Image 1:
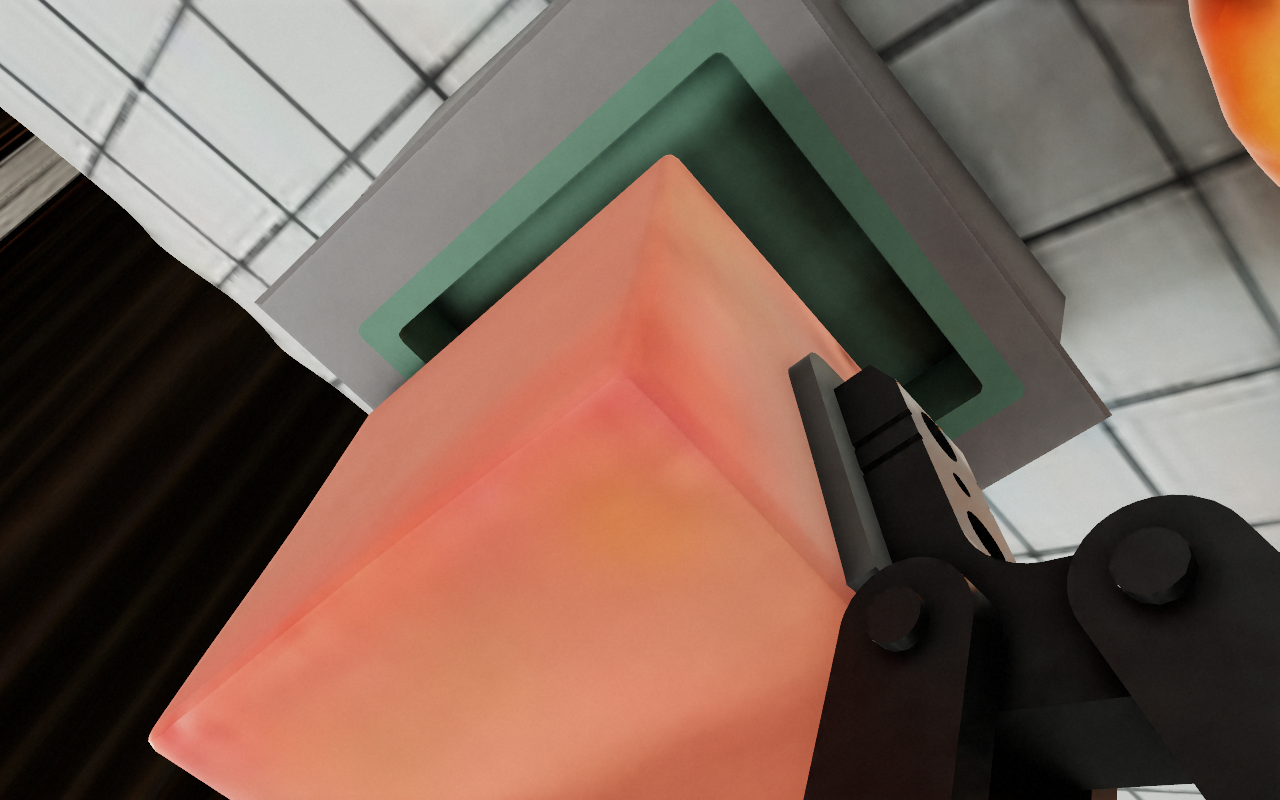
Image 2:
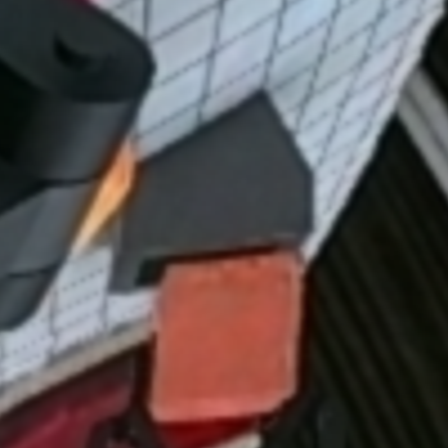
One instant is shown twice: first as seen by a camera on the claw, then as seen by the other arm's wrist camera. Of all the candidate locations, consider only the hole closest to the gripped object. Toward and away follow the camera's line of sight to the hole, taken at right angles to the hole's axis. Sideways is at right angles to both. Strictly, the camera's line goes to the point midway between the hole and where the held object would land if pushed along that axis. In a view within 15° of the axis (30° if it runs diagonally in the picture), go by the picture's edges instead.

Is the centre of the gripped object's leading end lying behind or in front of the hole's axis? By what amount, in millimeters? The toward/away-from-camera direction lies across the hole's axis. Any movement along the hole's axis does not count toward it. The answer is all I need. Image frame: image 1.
12 mm behind
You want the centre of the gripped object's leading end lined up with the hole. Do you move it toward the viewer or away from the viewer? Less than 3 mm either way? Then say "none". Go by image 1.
toward
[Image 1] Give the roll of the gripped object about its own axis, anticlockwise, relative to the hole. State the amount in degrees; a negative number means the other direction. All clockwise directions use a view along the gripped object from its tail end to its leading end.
1
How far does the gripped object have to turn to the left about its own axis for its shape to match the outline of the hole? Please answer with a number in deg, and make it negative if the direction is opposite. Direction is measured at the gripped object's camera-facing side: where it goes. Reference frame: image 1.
-1
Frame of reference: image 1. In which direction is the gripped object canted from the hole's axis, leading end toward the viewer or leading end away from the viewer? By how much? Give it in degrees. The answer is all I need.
0°
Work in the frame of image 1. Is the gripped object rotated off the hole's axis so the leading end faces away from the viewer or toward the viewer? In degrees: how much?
0°
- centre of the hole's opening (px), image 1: (688, 362)
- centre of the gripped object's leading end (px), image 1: (651, 439)
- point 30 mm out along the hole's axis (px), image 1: (681, 461)
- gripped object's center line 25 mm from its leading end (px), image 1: (640, 531)
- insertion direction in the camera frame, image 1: [0.08, -0.49, 0.87]
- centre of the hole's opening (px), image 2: (203, 267)
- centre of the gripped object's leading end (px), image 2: (227, 273)
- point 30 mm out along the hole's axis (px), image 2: (199, 325)
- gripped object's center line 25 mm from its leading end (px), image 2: (223, 322)
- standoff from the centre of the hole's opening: 5 mm
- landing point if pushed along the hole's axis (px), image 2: (228, 263)
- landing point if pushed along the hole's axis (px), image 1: (653, 423)
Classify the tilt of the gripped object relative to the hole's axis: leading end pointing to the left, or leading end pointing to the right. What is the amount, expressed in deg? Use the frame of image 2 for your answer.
0°
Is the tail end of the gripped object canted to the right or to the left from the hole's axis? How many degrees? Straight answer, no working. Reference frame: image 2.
0°
